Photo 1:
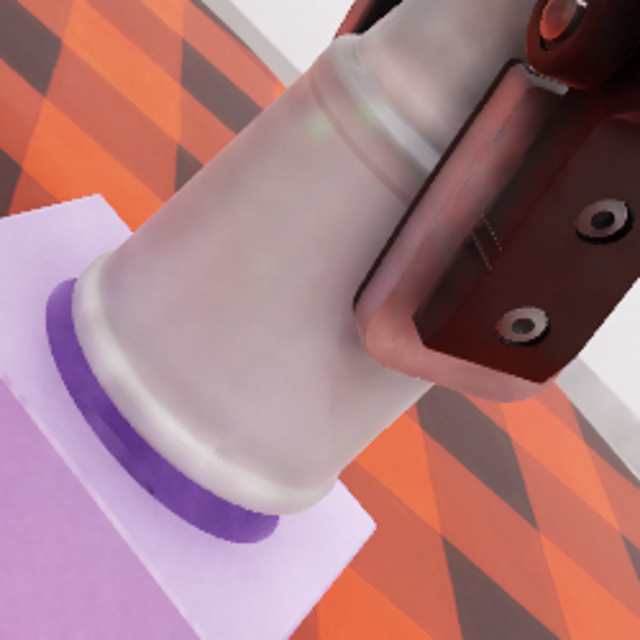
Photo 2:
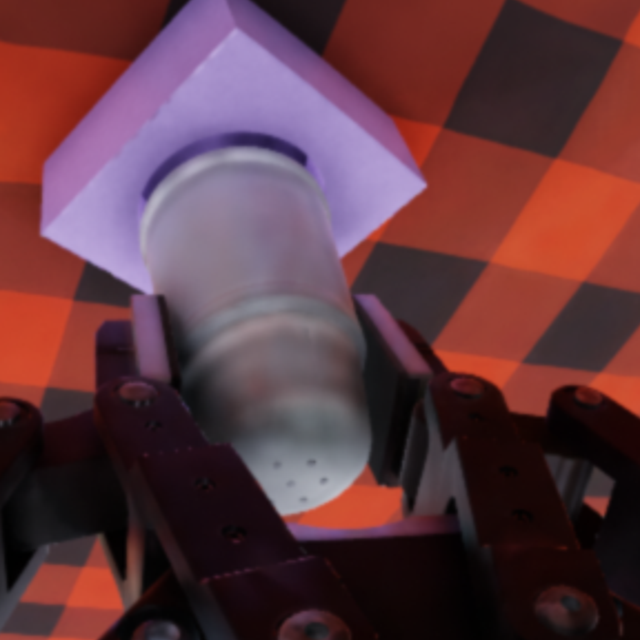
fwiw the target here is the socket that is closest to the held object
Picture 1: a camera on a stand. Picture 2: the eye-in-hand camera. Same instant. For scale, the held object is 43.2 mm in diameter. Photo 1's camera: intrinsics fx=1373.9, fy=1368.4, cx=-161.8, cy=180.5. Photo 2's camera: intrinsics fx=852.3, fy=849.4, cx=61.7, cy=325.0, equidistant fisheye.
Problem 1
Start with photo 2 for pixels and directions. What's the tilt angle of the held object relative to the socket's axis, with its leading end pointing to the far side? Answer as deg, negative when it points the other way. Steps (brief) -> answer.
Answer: Leading end at (234, 229)
50 mm back along its center line: (271, 385)
If it were straight, that would be at (271, 402)
The difference has a component of 16.3 px to the near side
At about 3.44 px/mm, that's 16.3 / 3.44 = 4.7 mm
Its rear end leans asin(4.7 / 50) = 5° that way, so its leading end points to the far side
Final answer: 5
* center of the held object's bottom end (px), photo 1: (196, 383)
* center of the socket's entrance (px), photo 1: (164, 403)
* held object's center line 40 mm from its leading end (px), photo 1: (408, 185)
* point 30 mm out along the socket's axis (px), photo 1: (329, 271)
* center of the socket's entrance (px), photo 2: (233, 212)
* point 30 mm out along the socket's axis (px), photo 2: (253, 303)
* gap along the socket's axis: 5.6 mm
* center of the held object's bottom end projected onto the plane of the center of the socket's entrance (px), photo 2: (231, 213)
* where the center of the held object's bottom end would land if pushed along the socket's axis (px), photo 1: (167, 406)
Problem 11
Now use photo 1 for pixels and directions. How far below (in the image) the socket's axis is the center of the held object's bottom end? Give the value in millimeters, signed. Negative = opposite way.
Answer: 0.6
